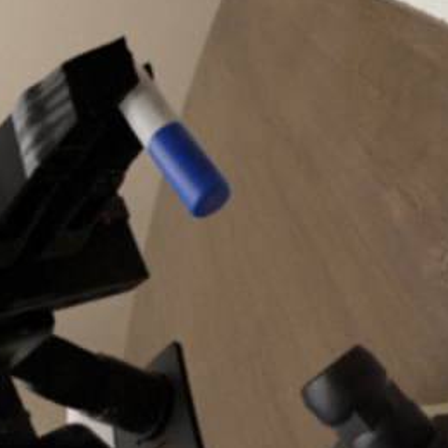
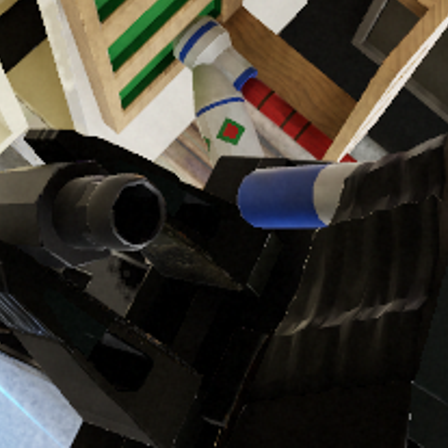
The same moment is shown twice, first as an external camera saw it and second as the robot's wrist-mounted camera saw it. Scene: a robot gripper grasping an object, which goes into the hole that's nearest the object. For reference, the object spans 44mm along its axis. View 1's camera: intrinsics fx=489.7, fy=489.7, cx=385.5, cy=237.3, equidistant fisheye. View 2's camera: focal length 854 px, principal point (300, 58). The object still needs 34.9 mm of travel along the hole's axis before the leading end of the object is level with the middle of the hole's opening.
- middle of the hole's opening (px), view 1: (329, 367)
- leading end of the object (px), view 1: (213, 203)
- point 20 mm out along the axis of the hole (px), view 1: (253, 272)
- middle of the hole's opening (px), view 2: (138, 211)
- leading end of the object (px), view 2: (256, 198)
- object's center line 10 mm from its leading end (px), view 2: (301, 197)
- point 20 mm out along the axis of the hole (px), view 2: (206, 210)
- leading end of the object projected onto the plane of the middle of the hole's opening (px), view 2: (129, 203)
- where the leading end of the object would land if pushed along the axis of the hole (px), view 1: (336, 360)

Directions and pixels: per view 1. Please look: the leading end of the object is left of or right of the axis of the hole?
right

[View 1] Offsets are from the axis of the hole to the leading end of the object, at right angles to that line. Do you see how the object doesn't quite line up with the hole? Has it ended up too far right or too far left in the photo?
It's ended up too far right.

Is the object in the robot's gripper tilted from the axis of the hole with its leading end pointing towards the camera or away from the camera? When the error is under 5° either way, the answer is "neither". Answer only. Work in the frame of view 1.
neither

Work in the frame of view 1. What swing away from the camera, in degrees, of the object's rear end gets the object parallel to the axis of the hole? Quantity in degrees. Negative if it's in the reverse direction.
-1

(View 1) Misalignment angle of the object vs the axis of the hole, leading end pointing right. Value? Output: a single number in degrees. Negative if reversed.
0

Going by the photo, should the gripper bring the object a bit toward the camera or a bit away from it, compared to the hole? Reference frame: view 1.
A bit toward the camera, 2.1 mm.

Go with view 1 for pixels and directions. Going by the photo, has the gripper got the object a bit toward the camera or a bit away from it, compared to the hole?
A bit away from the camera, 2.1 mm.

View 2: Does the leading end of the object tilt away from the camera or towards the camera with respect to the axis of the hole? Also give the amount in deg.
1° away

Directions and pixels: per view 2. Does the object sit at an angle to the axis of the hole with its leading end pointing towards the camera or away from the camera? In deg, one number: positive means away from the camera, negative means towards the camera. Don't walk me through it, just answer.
1

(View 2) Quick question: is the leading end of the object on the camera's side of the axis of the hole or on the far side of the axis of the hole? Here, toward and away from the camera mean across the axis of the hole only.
camera's side
